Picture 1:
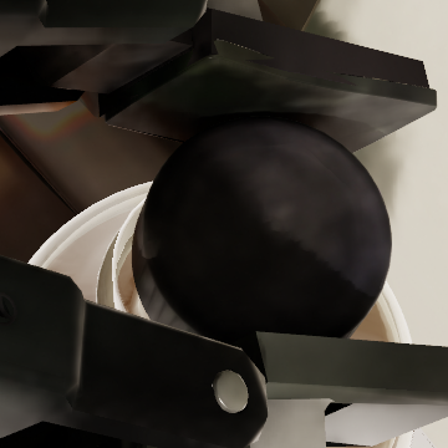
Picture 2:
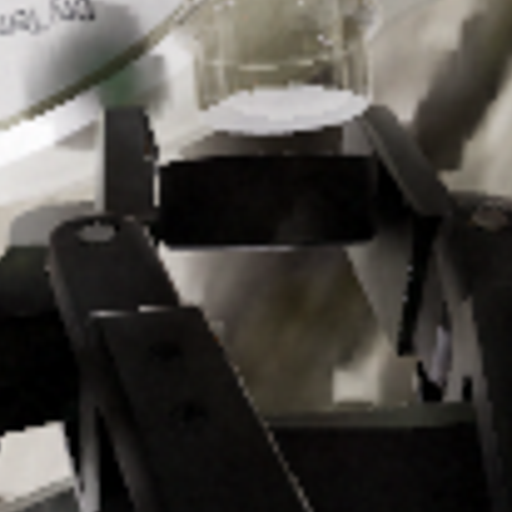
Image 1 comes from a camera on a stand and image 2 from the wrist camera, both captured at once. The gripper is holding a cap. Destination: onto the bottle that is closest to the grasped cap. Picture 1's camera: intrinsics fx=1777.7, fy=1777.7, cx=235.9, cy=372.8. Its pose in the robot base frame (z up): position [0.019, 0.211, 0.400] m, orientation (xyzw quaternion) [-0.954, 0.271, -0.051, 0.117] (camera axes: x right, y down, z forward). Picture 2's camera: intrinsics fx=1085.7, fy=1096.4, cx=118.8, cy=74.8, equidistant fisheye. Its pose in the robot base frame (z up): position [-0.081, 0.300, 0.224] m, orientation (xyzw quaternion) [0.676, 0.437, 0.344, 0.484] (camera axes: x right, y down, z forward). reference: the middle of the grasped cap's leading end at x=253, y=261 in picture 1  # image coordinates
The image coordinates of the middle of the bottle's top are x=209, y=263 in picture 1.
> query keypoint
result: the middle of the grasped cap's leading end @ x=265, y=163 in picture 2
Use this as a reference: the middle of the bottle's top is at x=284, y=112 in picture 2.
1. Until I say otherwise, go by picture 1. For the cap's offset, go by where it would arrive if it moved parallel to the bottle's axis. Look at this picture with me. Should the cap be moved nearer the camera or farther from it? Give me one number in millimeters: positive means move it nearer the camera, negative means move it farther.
-1.0 mm

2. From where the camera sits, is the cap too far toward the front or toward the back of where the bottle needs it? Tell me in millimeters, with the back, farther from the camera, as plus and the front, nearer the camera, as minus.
-1.0 mm

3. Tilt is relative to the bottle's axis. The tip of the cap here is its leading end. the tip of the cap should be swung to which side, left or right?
right

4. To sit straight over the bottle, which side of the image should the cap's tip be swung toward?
Right
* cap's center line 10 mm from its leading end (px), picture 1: x=268, y=235
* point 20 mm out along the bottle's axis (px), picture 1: x=212, y=209
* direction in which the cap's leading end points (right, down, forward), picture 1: [-0.16, 0.24, 0.96]
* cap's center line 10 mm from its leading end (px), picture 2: x=267, y=235
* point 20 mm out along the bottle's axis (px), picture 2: x=296, y=259
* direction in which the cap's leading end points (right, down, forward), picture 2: [-0.02, -0.99, 0.17]
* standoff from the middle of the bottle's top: 5.8 mm
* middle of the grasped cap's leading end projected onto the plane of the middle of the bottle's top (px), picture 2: x=262, y=122
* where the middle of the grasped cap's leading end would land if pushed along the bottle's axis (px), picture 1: x=251, y=275
